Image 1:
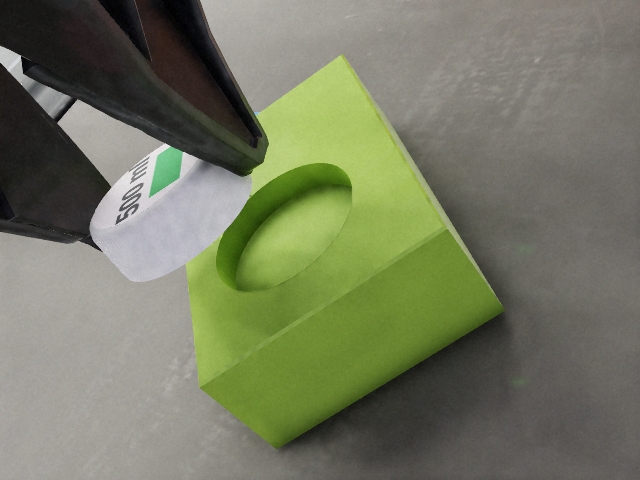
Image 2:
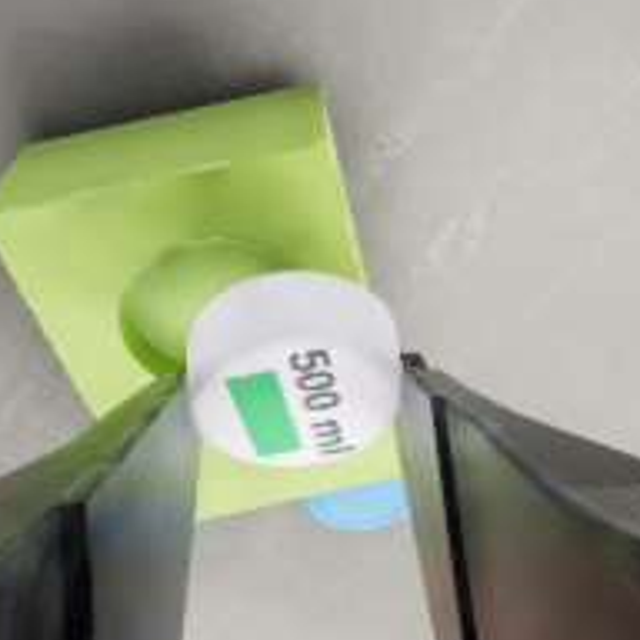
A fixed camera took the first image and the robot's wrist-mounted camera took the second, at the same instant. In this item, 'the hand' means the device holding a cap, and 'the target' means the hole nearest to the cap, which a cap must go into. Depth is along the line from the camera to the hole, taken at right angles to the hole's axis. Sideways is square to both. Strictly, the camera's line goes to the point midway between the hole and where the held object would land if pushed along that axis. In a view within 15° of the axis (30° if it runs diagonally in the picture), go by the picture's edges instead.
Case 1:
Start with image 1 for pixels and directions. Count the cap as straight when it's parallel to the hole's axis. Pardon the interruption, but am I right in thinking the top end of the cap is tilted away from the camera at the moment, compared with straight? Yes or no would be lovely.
Yes
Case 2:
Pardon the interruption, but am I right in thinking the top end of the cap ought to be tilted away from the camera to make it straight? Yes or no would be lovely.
No
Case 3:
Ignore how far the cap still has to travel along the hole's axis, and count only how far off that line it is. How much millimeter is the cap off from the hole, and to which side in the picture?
14.2 mm to the left
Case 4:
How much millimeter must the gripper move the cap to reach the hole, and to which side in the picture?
14.2 mm to the right
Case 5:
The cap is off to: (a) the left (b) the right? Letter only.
a
